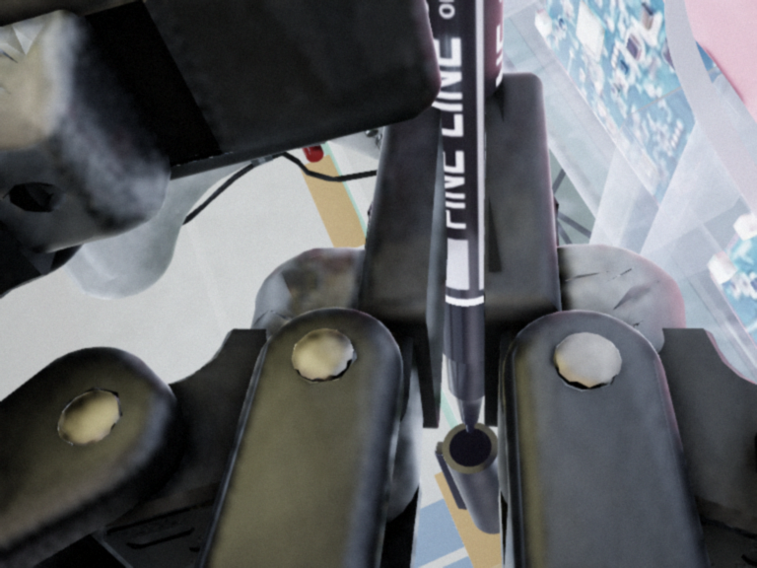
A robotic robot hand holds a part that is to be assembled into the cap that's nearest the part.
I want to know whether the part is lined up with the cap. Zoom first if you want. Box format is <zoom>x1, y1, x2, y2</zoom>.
<zoom>350, 340, 550, 540</zoom>
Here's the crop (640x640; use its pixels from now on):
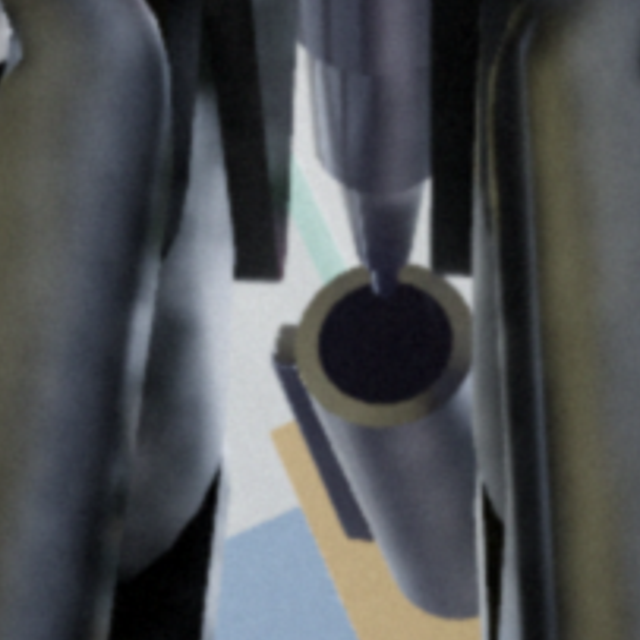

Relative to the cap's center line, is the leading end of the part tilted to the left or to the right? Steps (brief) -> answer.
Leading end at (385, 294)
20 mm back along its center line: (379, 82)
If it were straight, that would be at (324, 112)
The difference has a component of 61.3 px to the right
At about 18.85 px/mm, that's 61.3 / 18.85 = 3.3 mm
Its rear end leans asin(3.3 / 20) = 9° that way, so its leading end points to the left
=> Left

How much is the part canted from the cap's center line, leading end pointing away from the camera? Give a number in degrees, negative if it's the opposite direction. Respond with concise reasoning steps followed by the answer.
Leading end at (385, 294)
20 mm back along its center line: (379, 82)
If it were straight, that would be at (324, 112)
The difference has a component of 14.7 px further from the camera
At about 15.71 px/mm, that's 14.7 / 15.71 = 0.9 mm
Its rear end leans asin(0.9 / 20) = 3° that way, so its leading end points nearer to the camera
=> -3

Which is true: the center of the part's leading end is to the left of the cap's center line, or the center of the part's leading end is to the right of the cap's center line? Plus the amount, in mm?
Right, 0.9 mm

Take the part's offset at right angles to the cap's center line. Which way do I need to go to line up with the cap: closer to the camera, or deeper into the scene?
Closer to the camera.

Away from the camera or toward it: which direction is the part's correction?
Toward the camera.

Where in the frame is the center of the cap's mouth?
(384, 341)

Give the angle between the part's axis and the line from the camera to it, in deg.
34°

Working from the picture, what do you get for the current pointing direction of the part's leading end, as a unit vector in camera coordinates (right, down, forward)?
[0.11, 0.71, 0.70]

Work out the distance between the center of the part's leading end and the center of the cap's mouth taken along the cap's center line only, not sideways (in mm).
2.8 mm

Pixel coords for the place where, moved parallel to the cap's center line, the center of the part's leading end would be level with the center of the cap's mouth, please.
(392, 316)
